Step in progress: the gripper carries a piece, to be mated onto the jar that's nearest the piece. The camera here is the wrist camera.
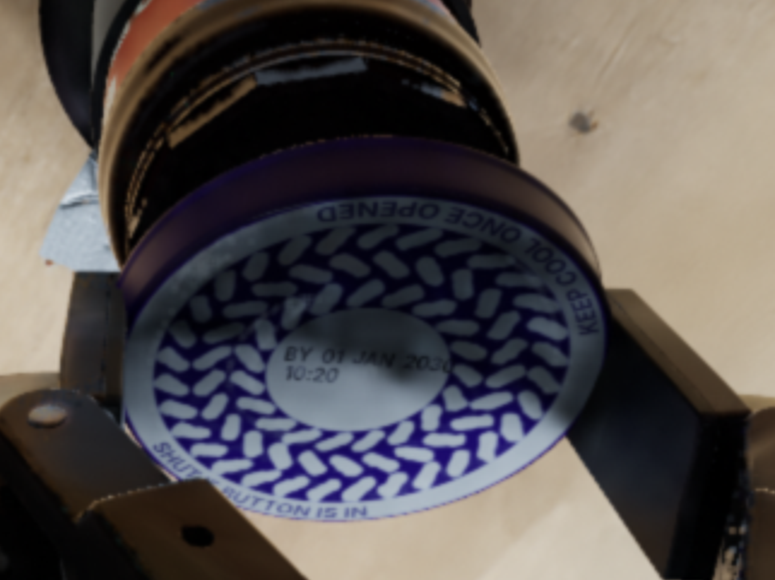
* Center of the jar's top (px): [328, 261]
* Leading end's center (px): [349, 327]
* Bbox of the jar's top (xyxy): [133, 73, 524, 423]
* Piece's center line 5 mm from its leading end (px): [354, 354]
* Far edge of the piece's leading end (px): [396, 468]
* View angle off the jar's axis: 28°
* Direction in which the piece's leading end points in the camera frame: [0.01, -0.69, 0.72]
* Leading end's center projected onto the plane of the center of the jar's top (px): [331, 266]
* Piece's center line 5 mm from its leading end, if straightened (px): [355, 346]
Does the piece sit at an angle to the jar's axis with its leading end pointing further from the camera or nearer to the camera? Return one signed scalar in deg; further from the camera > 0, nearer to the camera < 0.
-15
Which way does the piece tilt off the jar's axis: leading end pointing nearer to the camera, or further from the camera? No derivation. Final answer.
Nearer
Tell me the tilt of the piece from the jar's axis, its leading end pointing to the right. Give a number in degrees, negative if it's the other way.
5
